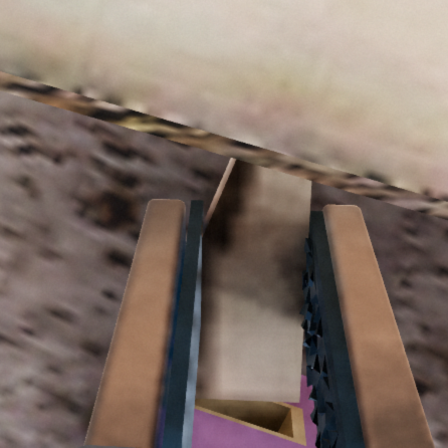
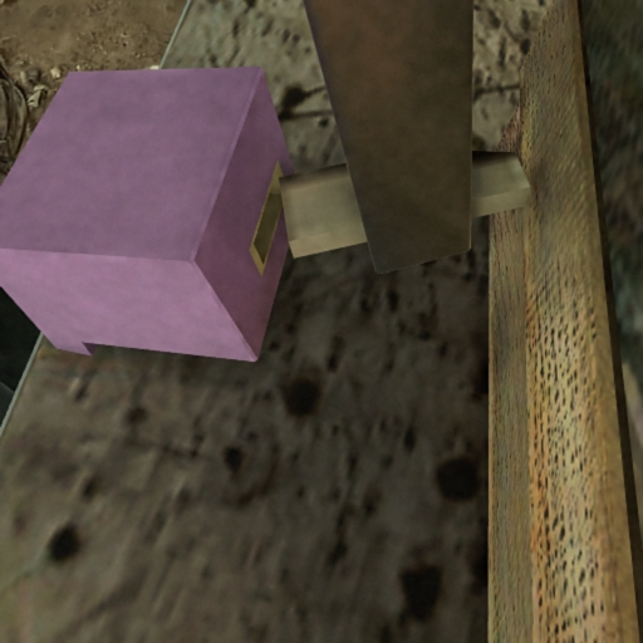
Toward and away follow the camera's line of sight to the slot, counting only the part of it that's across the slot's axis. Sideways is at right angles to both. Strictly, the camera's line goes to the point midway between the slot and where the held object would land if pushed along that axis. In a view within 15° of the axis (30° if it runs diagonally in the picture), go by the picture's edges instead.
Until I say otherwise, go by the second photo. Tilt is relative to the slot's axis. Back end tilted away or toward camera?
away

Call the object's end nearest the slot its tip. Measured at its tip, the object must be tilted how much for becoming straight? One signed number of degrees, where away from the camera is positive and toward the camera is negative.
+14°

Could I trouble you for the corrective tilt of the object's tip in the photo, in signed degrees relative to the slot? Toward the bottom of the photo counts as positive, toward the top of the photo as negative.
-15°
